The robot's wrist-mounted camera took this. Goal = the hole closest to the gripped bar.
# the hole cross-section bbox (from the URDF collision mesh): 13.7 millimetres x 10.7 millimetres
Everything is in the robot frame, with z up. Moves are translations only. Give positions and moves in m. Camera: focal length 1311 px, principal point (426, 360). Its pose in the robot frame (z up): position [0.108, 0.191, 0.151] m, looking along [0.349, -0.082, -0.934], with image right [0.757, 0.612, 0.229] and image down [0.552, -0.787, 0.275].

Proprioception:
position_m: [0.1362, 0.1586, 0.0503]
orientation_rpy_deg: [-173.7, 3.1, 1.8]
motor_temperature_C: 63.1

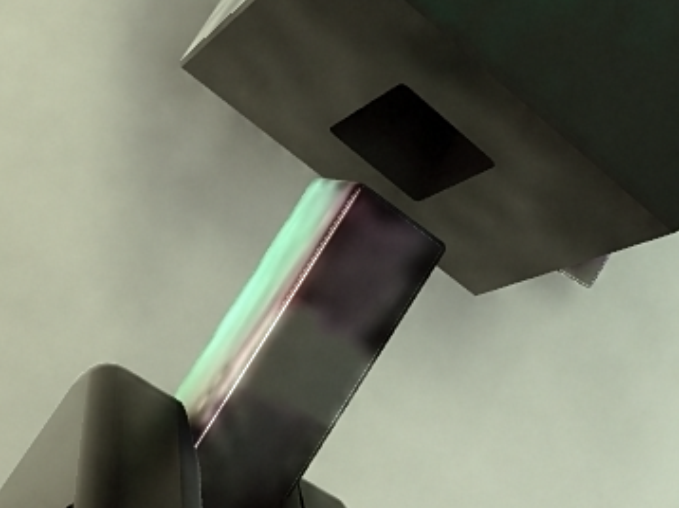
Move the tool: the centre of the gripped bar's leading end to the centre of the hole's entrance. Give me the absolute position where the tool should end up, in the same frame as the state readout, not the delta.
[0.1369, 0.1643, 0.0427]

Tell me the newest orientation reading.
[-173.7, 3.1, 1.8]
